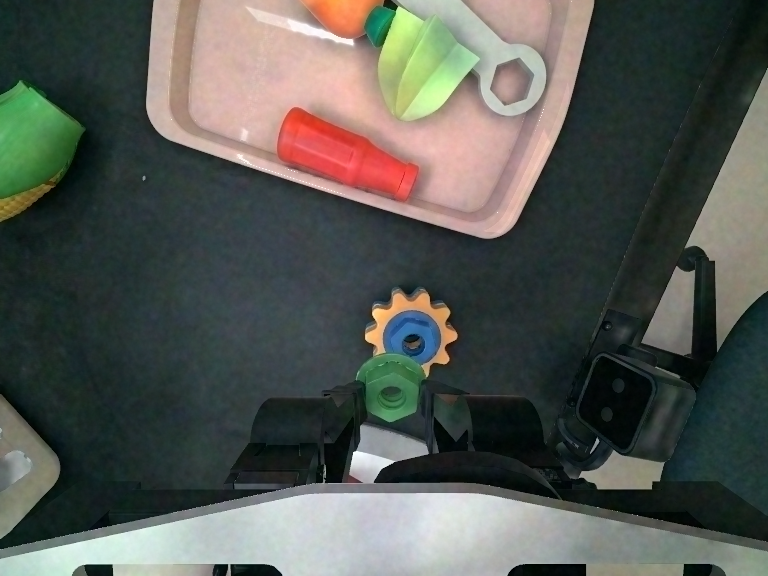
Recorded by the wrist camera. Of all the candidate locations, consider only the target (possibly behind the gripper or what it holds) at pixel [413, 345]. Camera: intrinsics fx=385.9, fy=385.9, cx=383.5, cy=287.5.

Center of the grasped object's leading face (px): (391, 382)
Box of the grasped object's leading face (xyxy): [355, 351, 426, 411]
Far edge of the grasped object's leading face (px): (396, 411)
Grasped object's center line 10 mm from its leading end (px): (391, 395)
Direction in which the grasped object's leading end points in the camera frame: [-0.01, -0.35, 0.94]
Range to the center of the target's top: 21.8 cm
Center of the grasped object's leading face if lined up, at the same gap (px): (418, 365)
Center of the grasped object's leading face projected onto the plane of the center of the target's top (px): (389, 360)
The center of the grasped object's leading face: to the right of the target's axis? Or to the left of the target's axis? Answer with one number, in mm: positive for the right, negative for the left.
-15
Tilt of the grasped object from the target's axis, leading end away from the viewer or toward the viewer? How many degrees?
Toward, 10°
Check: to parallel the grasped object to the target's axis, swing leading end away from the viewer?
Yes
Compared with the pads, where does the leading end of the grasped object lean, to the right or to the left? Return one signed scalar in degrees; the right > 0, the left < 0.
-1
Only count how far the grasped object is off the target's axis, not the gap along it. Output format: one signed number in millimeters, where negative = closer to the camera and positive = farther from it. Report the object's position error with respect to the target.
6
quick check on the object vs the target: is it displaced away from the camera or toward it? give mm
away from the camera, 6 mm
